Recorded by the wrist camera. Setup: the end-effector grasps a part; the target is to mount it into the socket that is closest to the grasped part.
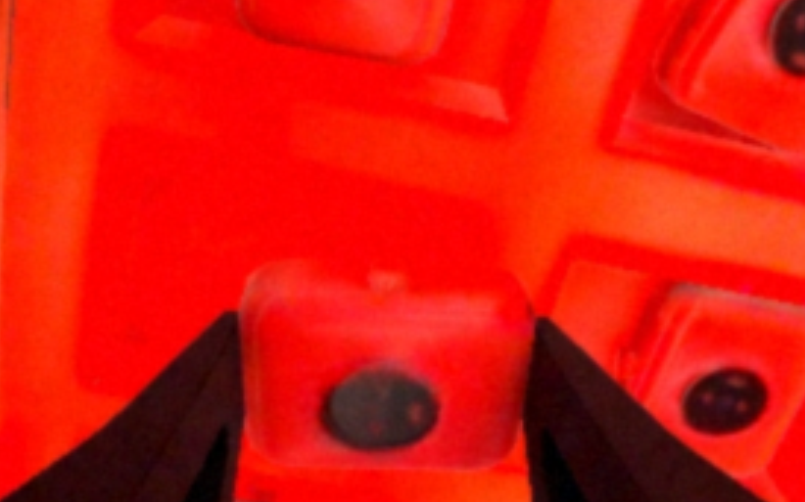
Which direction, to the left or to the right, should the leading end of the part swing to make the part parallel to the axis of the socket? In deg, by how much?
right, 2°
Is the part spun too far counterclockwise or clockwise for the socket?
Counterclockwise
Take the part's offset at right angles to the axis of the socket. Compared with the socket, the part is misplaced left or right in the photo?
Right
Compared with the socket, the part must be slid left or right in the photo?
Left
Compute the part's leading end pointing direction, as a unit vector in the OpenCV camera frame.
[0.00, -0.42, 0.91]
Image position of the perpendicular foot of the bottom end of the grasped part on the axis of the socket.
x=257, y=389
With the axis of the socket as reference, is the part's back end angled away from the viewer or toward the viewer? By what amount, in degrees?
away, 4°
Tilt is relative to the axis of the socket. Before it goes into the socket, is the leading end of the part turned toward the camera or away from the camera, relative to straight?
toward
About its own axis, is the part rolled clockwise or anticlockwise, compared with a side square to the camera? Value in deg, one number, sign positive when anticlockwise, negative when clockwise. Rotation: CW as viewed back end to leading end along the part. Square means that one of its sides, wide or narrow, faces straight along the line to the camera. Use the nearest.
-2
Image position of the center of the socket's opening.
x=276, y=314
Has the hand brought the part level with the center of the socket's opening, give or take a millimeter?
no
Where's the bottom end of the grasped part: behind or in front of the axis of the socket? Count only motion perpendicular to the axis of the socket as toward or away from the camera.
in front
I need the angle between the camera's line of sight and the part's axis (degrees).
45°
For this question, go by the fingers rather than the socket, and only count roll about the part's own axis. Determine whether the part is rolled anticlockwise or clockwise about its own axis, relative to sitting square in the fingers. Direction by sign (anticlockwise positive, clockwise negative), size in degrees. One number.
-1
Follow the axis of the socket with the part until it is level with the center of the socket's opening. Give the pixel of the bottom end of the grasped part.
x=388, y=277
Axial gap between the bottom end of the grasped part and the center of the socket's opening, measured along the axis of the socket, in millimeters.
18.2 mm
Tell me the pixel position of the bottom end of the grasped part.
x=385, y=348
